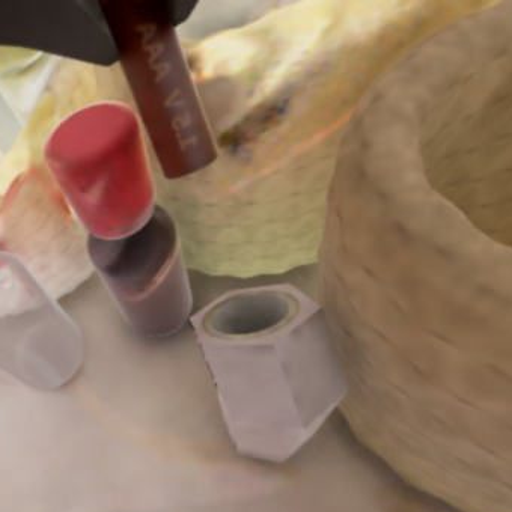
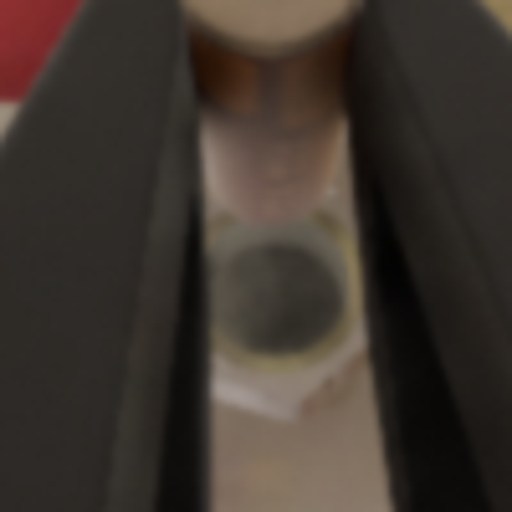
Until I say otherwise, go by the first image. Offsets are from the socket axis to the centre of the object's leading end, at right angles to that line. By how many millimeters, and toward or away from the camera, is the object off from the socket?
3.2 mm away from the camera.
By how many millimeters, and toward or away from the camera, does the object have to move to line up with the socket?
3.2 mm toward the camera.
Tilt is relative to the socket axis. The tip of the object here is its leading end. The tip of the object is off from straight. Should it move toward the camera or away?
toward
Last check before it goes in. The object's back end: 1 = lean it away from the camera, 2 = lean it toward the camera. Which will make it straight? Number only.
1
